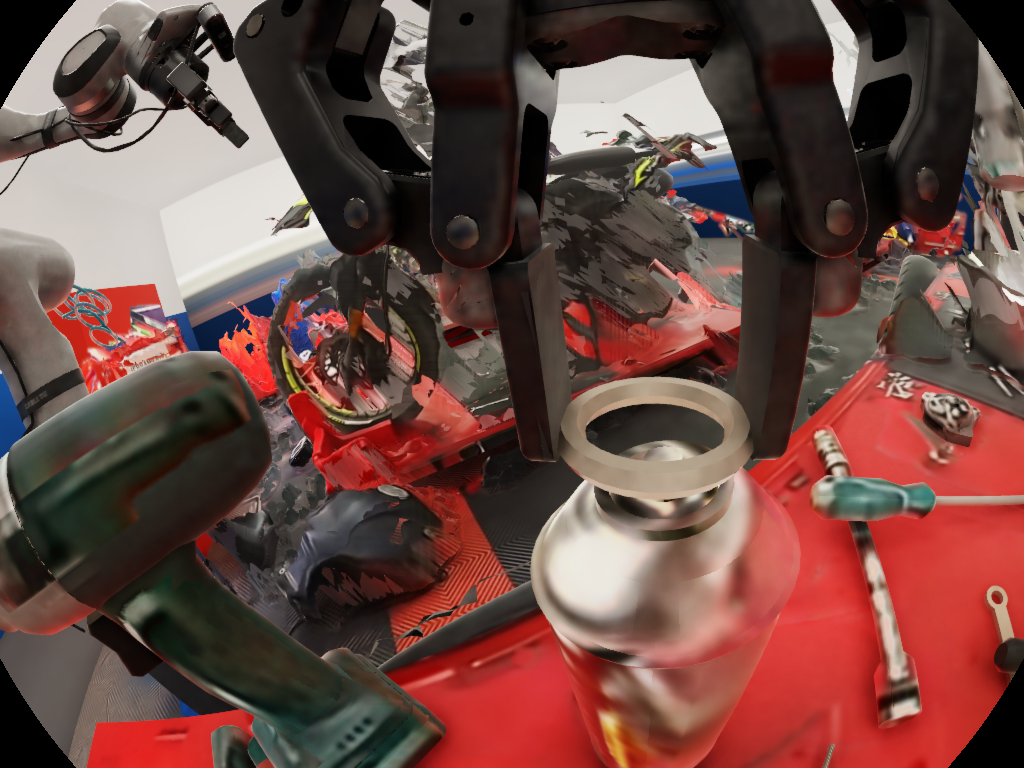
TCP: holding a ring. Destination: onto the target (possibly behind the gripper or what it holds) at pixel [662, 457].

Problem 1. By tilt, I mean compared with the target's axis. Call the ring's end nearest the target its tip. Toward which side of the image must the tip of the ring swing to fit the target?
Right
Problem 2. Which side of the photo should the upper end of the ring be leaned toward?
The left.
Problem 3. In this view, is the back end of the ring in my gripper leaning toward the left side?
No
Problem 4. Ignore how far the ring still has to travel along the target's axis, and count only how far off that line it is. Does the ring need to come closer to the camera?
Yes.
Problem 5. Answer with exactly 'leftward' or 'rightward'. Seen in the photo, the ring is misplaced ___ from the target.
leftward
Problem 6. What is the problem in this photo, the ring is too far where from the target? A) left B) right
A
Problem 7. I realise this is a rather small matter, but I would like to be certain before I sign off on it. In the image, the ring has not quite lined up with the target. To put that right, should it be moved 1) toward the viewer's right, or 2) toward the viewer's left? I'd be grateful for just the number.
1
